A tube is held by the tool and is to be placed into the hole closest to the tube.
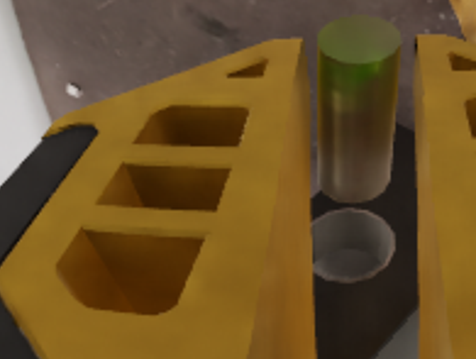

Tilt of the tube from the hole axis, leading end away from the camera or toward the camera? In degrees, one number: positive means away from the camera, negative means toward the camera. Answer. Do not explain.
-1

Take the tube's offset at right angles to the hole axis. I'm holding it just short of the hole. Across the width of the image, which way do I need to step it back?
To the left.

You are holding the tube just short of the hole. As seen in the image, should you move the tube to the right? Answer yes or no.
No

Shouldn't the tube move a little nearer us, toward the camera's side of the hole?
No

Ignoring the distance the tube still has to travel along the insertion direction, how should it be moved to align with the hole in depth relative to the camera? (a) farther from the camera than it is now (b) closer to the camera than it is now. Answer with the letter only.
a
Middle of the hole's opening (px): [347, 244]
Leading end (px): [353, 176]
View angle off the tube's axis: 44°
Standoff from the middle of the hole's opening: 23.5 mm
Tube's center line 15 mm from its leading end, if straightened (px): [355, 104]
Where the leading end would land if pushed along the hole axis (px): [351, 263]
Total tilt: 1°
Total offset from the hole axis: 4.6 mm
